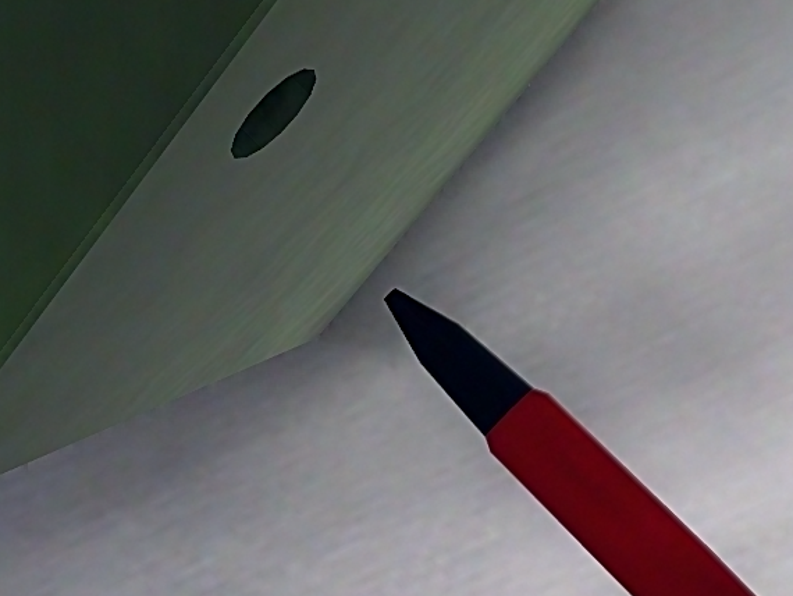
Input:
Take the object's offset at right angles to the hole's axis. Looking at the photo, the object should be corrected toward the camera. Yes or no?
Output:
Yes
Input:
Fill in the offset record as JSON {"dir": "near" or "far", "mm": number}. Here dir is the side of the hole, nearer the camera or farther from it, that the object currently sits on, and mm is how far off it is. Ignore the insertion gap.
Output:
{"dir": "far", "mm": 1}
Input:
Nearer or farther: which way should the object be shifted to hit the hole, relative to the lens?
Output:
Nearer
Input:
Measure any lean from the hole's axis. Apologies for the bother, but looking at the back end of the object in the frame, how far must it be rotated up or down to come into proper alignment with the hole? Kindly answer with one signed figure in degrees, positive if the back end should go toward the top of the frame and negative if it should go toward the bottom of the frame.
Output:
+2°
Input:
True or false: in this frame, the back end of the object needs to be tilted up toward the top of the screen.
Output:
True
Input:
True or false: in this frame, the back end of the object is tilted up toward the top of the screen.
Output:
False
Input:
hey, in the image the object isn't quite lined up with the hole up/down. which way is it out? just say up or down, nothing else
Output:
down
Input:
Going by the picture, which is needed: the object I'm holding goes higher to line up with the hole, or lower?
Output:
higher
